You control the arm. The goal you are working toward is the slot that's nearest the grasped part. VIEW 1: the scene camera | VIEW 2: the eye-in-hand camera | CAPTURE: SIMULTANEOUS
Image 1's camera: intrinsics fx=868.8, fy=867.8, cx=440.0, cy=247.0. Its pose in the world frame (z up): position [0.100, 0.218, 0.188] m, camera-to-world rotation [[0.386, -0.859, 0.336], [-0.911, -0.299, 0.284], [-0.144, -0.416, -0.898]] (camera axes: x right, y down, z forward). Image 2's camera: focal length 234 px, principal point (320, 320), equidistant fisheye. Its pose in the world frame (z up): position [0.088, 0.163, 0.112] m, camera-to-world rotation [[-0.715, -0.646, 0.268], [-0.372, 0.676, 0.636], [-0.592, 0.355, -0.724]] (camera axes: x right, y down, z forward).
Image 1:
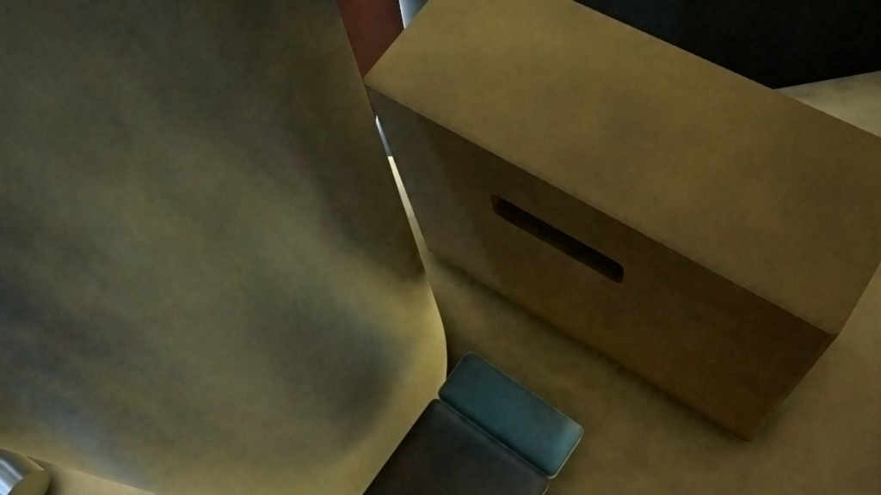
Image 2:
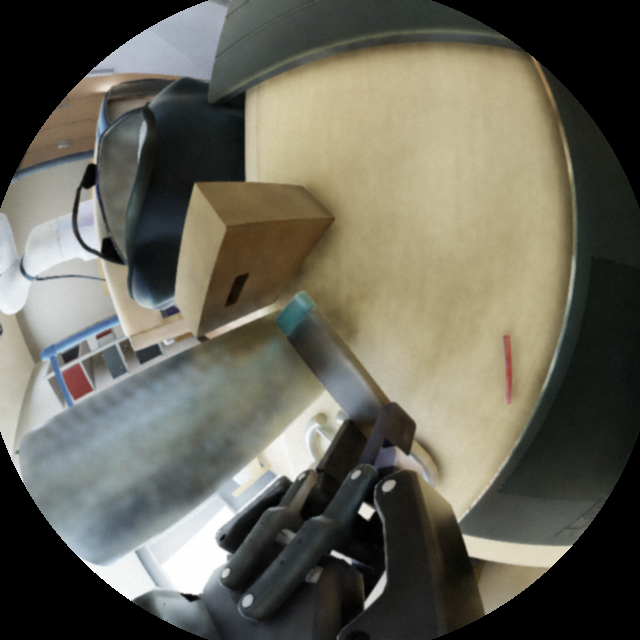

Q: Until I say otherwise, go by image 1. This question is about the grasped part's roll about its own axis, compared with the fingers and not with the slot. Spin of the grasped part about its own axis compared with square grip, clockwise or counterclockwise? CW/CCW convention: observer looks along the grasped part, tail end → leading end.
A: clockwise
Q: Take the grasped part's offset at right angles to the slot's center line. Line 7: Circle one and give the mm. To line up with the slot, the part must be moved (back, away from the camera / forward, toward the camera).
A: Forward, toward the camera, 14 mm
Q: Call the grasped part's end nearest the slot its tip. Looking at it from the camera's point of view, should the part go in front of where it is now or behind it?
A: front
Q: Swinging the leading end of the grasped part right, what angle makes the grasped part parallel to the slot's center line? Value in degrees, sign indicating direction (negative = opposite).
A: -1
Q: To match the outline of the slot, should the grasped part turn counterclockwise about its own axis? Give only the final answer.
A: yes
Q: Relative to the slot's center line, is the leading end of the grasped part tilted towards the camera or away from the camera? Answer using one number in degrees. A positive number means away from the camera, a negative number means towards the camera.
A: 0
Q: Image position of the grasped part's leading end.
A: (526, 390)
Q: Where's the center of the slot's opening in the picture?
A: (555, 238)
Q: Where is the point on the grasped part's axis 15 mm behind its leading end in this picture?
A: (478, 458)
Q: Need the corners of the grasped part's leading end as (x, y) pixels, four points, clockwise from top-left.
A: (468, 346), (587, 428), (583, 434), (469, 355)
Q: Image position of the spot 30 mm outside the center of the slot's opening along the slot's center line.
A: (457, 376)
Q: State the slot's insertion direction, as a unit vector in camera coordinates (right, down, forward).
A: [0.58, -0.77, 0.26]
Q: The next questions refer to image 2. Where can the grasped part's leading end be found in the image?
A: (287, 305)
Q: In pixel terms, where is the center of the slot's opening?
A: (235, 291)
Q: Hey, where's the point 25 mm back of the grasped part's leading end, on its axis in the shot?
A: (317, 343)
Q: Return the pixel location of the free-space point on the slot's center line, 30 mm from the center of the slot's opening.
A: (267, 336)
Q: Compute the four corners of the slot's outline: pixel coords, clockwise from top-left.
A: (236, 276), (250, 272), (235, 303), (223, 308)
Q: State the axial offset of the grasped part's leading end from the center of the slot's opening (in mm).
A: 22
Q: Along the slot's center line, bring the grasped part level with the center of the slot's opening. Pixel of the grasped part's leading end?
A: (264, 274)
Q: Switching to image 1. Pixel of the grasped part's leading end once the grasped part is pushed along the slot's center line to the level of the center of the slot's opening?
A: (591, 294)
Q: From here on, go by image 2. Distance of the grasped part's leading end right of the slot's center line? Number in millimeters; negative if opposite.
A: +18
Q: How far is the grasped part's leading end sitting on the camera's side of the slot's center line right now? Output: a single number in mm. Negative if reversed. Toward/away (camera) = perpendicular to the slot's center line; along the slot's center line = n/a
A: -4
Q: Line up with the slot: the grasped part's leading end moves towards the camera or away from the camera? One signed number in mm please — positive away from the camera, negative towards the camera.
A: -4
